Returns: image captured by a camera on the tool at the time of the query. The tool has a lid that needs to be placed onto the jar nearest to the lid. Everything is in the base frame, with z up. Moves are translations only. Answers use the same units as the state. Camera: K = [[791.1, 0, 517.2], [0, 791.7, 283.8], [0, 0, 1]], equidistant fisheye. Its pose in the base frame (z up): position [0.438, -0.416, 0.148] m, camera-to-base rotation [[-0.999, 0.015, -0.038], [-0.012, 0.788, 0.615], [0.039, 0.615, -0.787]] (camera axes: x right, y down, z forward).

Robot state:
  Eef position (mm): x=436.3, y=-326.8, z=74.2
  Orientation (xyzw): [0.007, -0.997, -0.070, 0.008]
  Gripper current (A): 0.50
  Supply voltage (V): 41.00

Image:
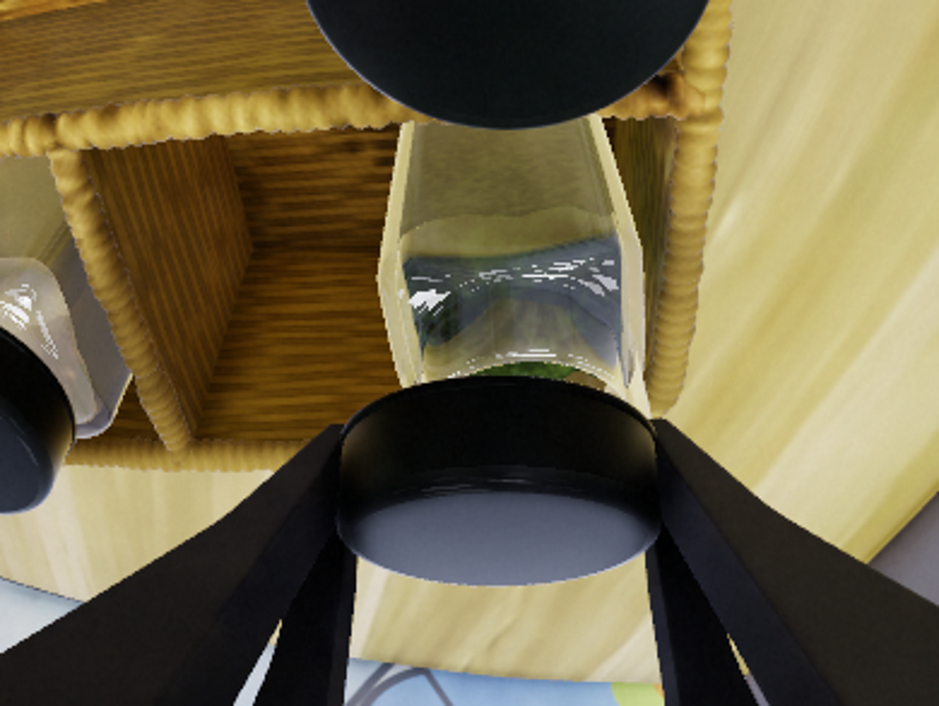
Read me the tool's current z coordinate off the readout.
74.2 mm
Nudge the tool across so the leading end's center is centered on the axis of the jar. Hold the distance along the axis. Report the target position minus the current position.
x=-4.1, y=5.0, z=0.0
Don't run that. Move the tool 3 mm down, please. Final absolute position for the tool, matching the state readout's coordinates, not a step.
x=436.3, y=-326.8, z=71.2
